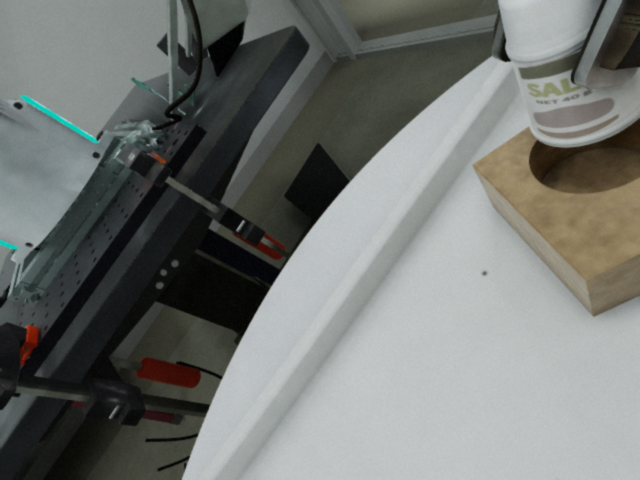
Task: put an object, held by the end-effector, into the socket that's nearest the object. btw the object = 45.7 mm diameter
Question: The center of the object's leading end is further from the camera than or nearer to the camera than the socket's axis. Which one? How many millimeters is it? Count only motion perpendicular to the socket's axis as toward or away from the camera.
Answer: 15 mm further
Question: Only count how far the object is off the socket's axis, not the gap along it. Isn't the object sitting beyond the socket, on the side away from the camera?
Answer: Yes
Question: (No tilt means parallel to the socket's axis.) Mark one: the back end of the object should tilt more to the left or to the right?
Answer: right
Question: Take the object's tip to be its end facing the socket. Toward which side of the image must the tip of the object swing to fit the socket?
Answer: Left
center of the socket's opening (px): x=590, y=148
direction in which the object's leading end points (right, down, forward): [0.68, 0.45, 0.58]
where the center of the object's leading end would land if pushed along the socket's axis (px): x=589, y=125
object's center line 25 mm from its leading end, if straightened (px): x=581, y=62
